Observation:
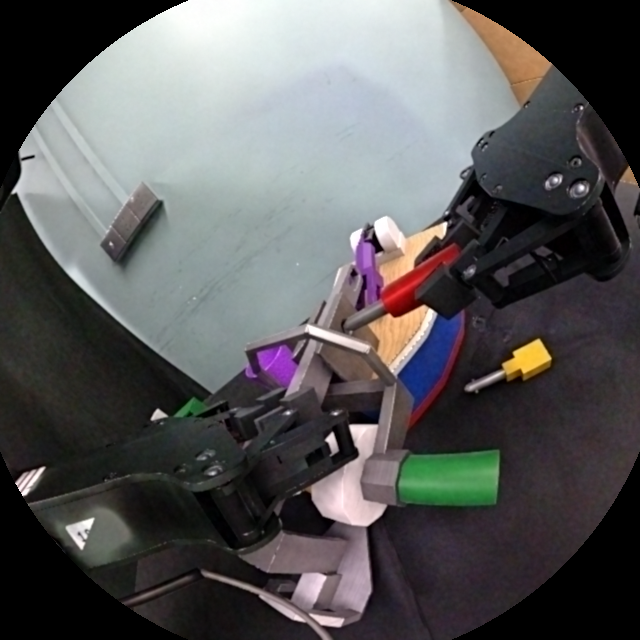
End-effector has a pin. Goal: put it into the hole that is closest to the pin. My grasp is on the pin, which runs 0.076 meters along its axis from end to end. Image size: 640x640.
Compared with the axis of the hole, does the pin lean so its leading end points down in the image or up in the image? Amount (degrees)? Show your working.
Leading end at (346,327)
30 mm back along its center line: (385,305)
If it were straight, that would be at (392,314)
The difference has a component of 10.1 px up in the image
At about 1.96 px/mm, that's 10.1 / 1.96 = 5.2 mm
Its tail end leans asin(5.2 / 30) = 10° that way, so its leading end points down in the image
Final answer: Down, 10°

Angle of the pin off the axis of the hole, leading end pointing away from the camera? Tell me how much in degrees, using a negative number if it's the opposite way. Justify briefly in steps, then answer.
Leading end at (346,327)
30 mm back along its center line: (385,305)
If it were straight, that would be at (392,314)
The difference has a component of 2.8 px closer to the camera
At about 0.74 px/mm, that's 2.8 / 0.74 = 3.8 mm
Its tail end leans asin(3.8 / 30) = 7° that way, so its leading end points farther from the camera
Final answer: +7

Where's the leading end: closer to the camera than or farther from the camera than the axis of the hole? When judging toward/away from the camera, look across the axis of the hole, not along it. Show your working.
Leading end at (346,327), hole at (346,327)
Gap along the axis ≈ 4.1 mm
Pushed straight in, it lands at (340,329)
Its miss has a component of 6.2 px closer to the camera
Scale that way ≈ 0.93 px/mm
Offset = 6.2 / 0.93 = 6.7 mm
Final answer: Closer

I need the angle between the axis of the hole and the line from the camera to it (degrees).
57°

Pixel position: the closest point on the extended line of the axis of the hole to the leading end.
(352,325)
